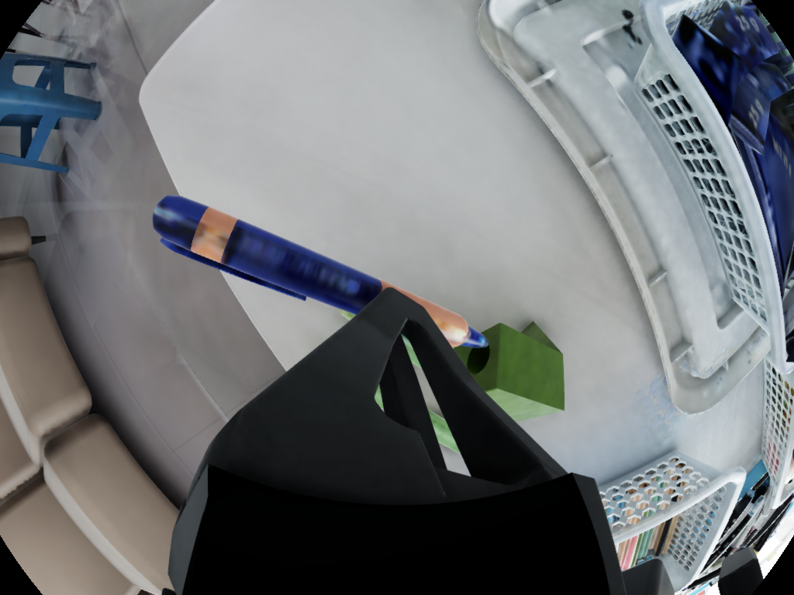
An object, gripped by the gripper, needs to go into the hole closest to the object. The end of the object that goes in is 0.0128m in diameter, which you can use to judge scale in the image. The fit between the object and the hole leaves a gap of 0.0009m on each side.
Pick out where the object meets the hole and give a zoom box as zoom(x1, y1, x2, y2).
zoom(410, 300, 540, 430)
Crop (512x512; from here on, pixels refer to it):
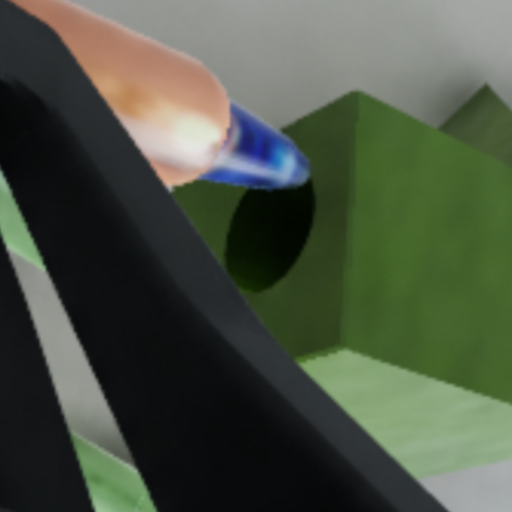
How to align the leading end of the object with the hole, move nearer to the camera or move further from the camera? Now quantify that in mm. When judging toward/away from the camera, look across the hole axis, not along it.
Further, 5.1 mm
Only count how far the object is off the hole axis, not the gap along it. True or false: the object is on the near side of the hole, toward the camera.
True
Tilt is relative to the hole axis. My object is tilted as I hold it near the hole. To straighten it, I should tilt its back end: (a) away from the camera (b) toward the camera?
a
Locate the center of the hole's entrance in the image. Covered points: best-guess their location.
(268, 226)
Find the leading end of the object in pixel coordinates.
(298, 171)
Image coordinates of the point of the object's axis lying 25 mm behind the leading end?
(118, 103)
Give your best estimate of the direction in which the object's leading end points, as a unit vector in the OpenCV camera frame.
[0.81, 0.33, 0.48]
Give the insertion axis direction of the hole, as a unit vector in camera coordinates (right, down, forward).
[0.87, 0.39, 0.29]
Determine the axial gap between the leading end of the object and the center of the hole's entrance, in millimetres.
2.8 mm
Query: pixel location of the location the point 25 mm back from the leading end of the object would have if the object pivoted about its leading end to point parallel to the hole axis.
(96, 82)
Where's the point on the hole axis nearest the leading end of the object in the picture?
(248, 218)
